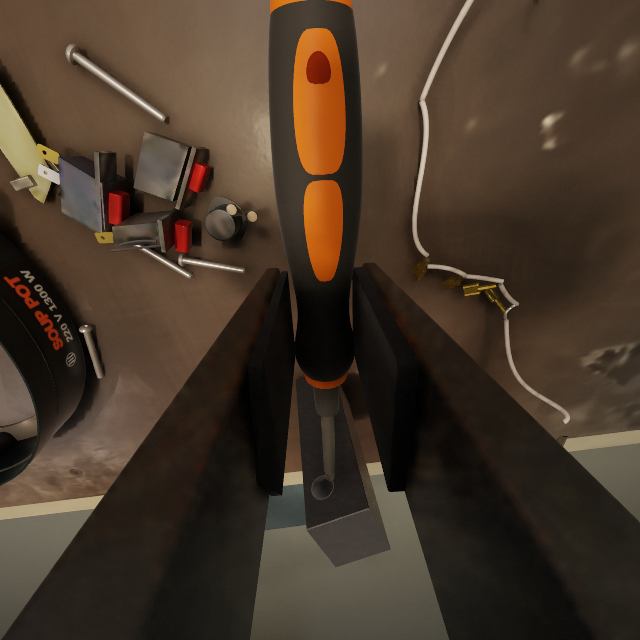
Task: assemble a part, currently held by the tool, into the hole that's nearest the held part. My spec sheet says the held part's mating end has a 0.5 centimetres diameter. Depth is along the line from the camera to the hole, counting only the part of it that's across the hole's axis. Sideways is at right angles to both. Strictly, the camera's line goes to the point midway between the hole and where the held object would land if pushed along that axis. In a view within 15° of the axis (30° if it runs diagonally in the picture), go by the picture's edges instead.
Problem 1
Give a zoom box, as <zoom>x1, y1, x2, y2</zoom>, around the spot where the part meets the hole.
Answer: <zoom>280, 430, 380, 530</zoom>
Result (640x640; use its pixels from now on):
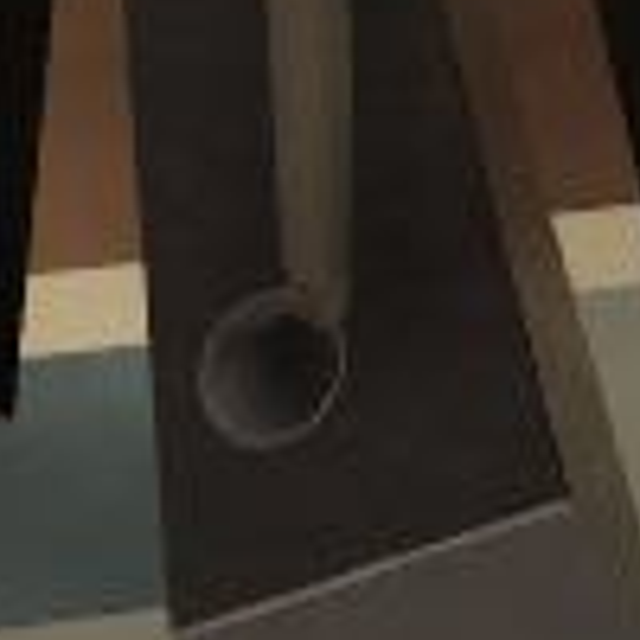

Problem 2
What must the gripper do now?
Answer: Tilt the part's tail end 15° to the left and 10° away from the viewer, pivoting on its leading end. Shift the part 0.45 cm to the left and 0.25 cm away from the viewer. Then push it straight in.

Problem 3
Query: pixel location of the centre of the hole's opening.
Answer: (272, 364)

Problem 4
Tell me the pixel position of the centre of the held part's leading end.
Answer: (320, 320)

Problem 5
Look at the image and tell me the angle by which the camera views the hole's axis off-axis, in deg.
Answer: 35

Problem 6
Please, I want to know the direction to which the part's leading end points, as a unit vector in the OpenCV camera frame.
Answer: [0.04, 0.85, 0.52]

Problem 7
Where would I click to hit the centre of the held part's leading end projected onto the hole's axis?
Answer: (252, 333)

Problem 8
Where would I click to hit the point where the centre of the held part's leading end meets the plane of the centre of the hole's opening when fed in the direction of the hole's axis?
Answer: (339, 351)
